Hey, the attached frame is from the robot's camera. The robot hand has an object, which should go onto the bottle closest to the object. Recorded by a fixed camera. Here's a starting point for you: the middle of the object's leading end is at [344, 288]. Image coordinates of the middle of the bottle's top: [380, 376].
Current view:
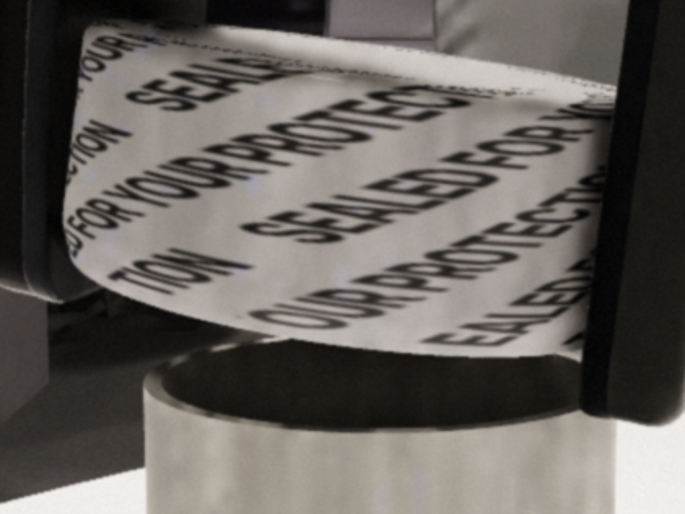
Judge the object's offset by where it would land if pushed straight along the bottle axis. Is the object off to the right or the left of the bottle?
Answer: It's off to the left.

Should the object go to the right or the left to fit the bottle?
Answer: It should go to the right.

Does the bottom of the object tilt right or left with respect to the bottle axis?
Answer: left

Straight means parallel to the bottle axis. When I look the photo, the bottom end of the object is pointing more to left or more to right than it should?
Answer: left

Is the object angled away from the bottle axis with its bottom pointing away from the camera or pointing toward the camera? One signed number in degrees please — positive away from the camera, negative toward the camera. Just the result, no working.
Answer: 1.4
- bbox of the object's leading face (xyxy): [65, 231, 620, 360]
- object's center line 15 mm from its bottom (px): [374, 75]
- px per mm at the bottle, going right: 14.1

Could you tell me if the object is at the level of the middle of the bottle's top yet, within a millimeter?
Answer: no
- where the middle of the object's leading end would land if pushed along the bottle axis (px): [345, 377]
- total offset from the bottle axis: 3 mm
